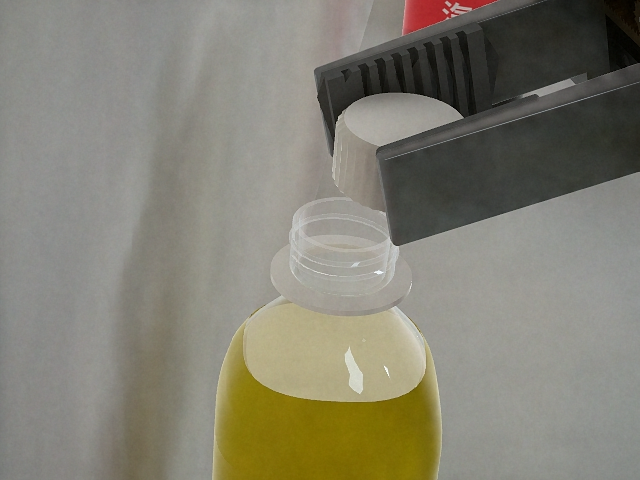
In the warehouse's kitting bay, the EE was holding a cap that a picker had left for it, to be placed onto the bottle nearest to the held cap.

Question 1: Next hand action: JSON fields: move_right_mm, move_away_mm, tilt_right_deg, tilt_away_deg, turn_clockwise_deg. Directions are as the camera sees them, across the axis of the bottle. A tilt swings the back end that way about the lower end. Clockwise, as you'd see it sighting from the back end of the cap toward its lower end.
{"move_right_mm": -11.2, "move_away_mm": 12.9, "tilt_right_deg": 0, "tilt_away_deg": 0, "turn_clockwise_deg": 0}
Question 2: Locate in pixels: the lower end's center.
[399, 180]
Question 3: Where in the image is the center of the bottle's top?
[345, 224]
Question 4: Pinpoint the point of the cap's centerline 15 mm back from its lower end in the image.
[404, 122]
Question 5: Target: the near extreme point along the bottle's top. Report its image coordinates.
[342, 252]
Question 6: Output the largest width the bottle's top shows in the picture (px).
107 px
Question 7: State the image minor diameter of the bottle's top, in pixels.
55 px
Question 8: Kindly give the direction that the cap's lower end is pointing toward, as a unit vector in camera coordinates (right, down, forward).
[-0.06, 0.85, 0.52]
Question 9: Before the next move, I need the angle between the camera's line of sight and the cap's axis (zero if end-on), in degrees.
60.2 degrees
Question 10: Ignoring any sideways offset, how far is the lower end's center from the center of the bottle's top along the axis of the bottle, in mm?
20.3 mm
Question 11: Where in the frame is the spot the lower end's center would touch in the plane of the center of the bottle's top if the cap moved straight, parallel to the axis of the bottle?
[391, 257]
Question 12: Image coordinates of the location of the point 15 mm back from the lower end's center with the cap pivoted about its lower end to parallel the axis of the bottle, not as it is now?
[405, 122]
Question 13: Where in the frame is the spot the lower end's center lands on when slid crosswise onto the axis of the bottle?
[352, 148]
